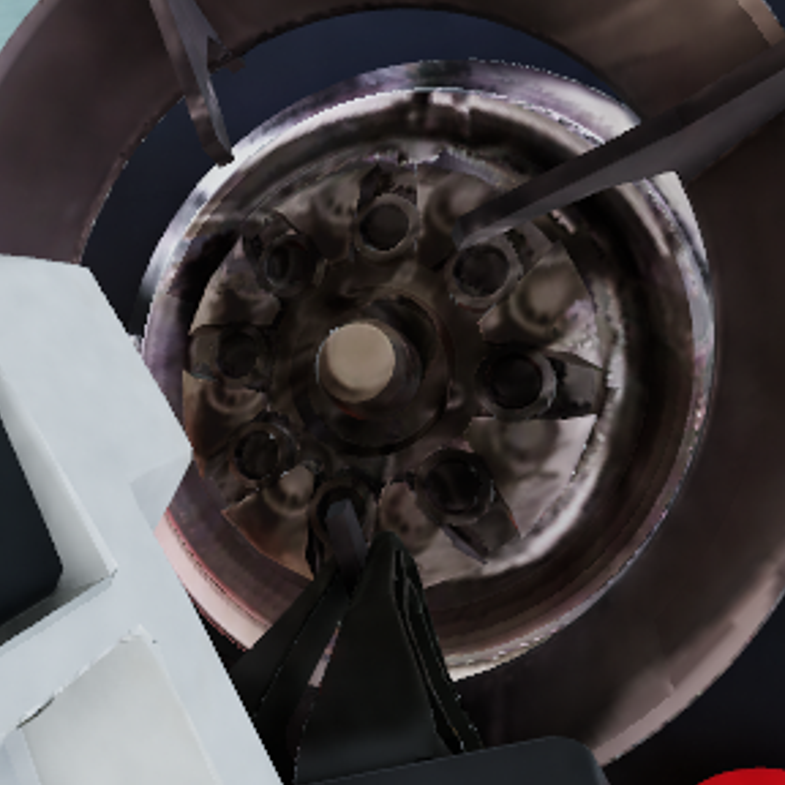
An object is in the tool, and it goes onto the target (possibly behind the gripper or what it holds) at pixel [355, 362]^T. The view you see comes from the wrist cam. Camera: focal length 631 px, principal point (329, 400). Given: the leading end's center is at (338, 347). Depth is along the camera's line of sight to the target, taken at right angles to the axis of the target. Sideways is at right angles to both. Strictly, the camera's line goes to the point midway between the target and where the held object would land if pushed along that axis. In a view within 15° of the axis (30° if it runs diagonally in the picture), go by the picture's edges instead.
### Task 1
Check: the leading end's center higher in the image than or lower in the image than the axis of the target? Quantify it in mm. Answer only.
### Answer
2 mm higher
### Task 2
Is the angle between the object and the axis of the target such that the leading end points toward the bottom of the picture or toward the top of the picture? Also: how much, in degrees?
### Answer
4° up
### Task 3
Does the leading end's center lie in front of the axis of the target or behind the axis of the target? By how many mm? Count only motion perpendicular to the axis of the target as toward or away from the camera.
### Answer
4 mm behind
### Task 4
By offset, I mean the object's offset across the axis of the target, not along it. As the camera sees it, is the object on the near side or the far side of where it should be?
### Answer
the far side
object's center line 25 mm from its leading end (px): (307, 334)
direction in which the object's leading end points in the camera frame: [0.36, 0.06, 0.93]
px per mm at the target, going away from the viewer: 2.9
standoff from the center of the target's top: 10 mm
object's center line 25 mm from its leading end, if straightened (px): (307, 328)
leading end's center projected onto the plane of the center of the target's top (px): (348, 353)
